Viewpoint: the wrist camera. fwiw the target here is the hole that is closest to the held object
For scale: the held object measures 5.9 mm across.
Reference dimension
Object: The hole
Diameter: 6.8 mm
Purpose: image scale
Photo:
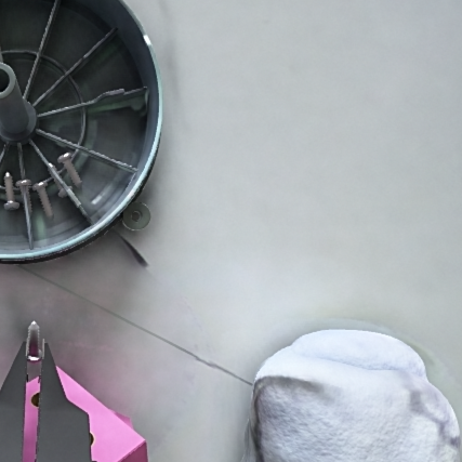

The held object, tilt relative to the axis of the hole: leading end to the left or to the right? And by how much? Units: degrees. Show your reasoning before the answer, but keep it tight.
Leading end at (33, 359)
10 mm back along its center line: (33, 335)
If it were straight, that would be at (29, 334)
The difference has a component of 4.8 px to the right
At about 3.11 px/mm, that's 4.8 / 3.11 = 1.5 mm
Its tail end leans asin(1.5 / 10) = 9° that way, so its leading end points to the left
Answer: 9 deg left

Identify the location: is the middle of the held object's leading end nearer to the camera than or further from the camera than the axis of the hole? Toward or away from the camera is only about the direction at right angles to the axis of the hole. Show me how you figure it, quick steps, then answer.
Leading end at (33, 359), hole at (41, 399)
Gap along the axis ≈ 14.1 mm
Pushed straight in, it lands at (40, 391)
Its miss has a component of 7.3 px further from the camera
Scale that way ≈ 2.13 px/mm
Offset = 7.3 / 2.13 = 3.4 mm
Answer: Further

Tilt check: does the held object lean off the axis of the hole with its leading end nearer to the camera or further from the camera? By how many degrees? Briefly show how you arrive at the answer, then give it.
Leading end at (33, 359)
10 mm back along its center line: (33, 335)
If it were straight, that would be at (29, 334)
The difference has a component of 1.0 px nearer to the camera
At about 1.87 px/mm, that's 1.0 / 1.87 = 0.5 mm
Its tail end leans asin(0.5 / 10) = 3° that way, so its leading end points further from the camera
Answer: 3 deg further
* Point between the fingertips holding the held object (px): (34, 338)
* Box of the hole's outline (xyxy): [31, 391, 51, 406]
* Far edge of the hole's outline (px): (39, 391)
